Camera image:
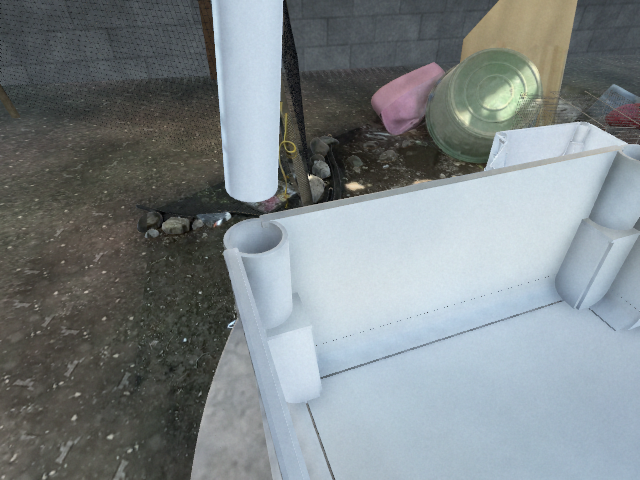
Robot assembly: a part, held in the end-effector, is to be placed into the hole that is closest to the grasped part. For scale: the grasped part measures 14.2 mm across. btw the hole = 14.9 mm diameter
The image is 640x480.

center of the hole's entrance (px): [255, 236]
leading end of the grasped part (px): [251, 187]
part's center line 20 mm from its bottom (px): [250, 119]
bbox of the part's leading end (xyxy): [225, 173, 277, 202]
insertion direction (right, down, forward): [0.00, 0.78, 0.62]
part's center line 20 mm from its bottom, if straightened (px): [243, 117]
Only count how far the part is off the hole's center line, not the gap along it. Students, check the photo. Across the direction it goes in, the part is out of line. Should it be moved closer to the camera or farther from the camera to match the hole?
Closer
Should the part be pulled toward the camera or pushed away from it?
pulled
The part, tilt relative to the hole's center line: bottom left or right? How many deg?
5° left
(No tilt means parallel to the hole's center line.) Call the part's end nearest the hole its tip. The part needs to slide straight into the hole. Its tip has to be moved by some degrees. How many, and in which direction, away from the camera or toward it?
4 degrees, toward the camera.
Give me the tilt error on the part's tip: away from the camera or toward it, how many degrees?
Away from the camera, 4°
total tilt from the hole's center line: 6°
